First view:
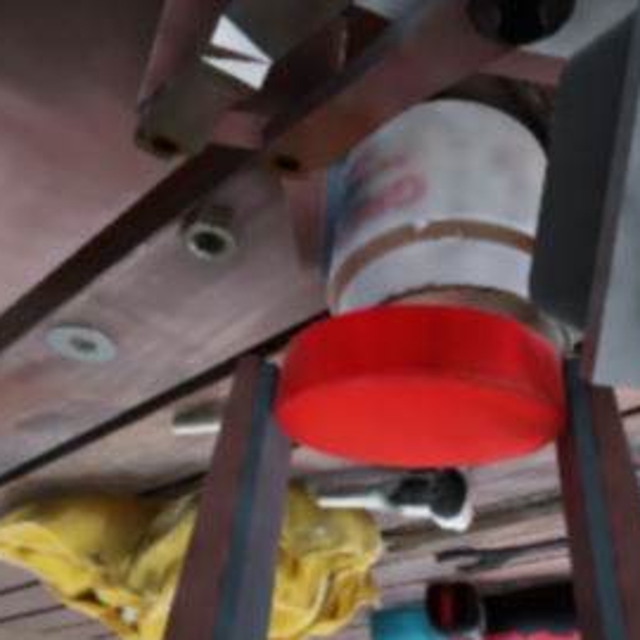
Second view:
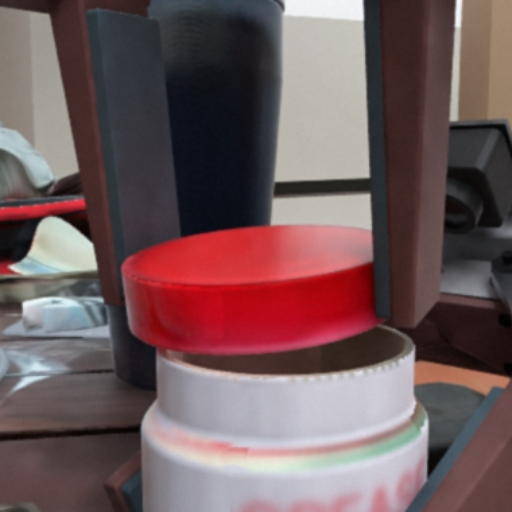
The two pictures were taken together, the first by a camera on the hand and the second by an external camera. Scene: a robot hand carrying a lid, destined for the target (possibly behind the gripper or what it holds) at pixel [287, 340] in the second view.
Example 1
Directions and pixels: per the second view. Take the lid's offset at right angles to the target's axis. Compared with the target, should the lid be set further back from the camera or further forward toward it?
Further forward

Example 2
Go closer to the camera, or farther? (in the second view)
Closer.

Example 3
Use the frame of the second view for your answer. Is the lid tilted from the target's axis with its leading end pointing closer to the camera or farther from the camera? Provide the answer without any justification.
farther

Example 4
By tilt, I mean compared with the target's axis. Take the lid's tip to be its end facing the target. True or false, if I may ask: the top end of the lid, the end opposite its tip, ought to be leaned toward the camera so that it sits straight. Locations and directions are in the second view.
False

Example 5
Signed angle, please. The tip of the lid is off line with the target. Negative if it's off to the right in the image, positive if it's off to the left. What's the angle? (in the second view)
-5°

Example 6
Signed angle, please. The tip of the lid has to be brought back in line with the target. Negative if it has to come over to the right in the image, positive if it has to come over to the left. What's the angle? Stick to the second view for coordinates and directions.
5°

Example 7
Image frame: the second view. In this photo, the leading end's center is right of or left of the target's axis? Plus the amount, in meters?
left, 0.004 m

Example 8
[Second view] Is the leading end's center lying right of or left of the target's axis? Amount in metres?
left, 0.004 m
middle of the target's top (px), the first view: (453, 359)
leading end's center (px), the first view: (420, 371)
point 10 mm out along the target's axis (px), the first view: (455, 401)
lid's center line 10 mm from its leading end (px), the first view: (419, 418)
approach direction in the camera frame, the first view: [0.01, -0.77, 0.64]
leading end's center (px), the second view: (267, 306)
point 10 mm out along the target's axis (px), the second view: (288, 291)
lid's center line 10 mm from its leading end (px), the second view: (263, 260)
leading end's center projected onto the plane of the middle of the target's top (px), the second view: (267, 331)
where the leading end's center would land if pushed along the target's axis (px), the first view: (419, 348)
